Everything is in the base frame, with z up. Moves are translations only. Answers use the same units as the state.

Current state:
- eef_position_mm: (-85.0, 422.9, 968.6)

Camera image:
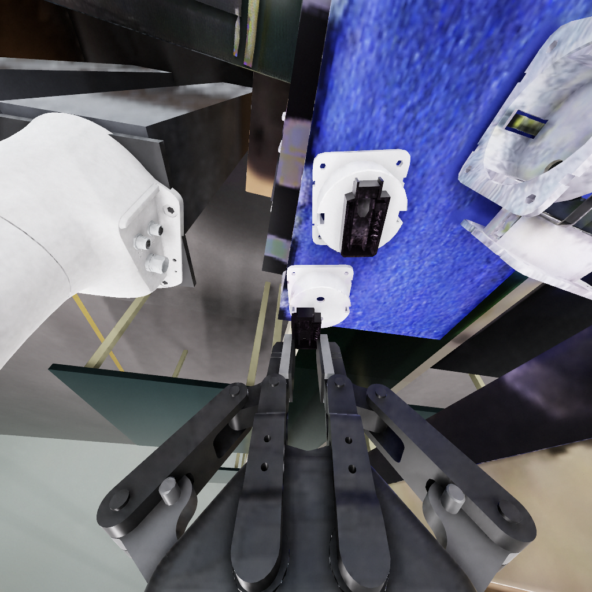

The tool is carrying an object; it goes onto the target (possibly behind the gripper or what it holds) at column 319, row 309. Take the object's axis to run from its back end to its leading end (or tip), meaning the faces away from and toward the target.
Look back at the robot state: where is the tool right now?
(-85.0, 422.9, 968.6)
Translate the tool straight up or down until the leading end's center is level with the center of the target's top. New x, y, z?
(-85.0, 422.9, 956.4)
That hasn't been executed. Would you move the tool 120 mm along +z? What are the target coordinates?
(-85.0, 422.9, 1088.6)
